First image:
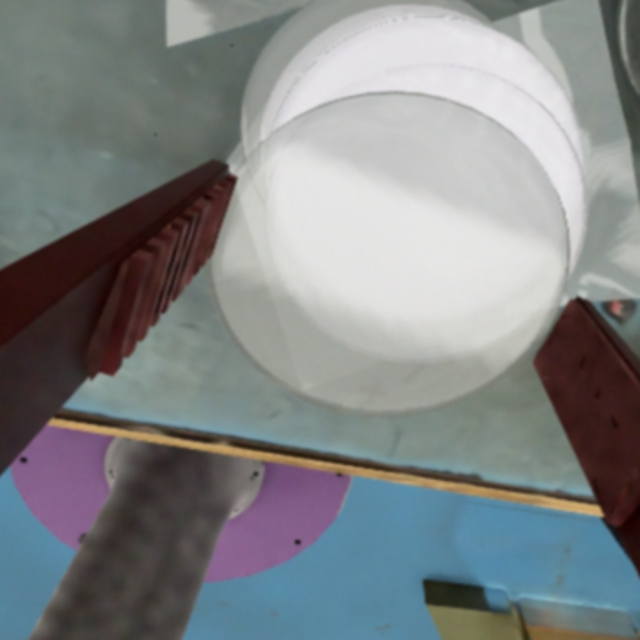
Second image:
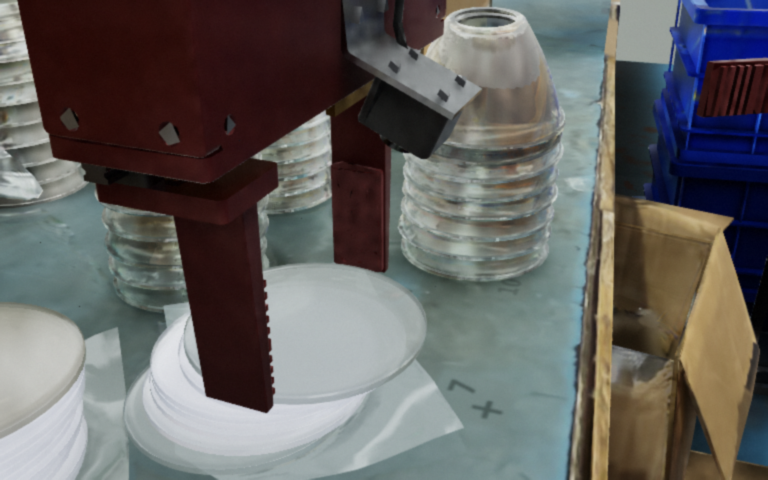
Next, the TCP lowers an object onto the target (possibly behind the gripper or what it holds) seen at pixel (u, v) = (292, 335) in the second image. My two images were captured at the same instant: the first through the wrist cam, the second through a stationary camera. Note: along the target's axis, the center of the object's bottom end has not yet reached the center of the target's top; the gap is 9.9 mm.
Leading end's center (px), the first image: (392, 269)
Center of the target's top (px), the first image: (430, 229)
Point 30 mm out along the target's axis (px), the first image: (446, 285)
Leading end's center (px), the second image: (306, 327)
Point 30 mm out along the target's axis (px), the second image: (287, 264)
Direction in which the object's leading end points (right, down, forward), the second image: [0.00, 0.89, 0.45]
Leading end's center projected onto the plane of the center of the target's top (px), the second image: (307, 350)
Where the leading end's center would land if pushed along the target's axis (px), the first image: (391, 252)

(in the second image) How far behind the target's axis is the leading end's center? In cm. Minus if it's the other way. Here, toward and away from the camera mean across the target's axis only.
-1.09

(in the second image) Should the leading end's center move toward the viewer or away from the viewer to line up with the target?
Away

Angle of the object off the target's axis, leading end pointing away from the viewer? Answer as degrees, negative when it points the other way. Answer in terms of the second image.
1

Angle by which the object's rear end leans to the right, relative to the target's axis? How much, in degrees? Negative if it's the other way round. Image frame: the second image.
0

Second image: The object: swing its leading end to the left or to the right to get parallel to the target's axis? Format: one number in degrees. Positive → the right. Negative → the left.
0
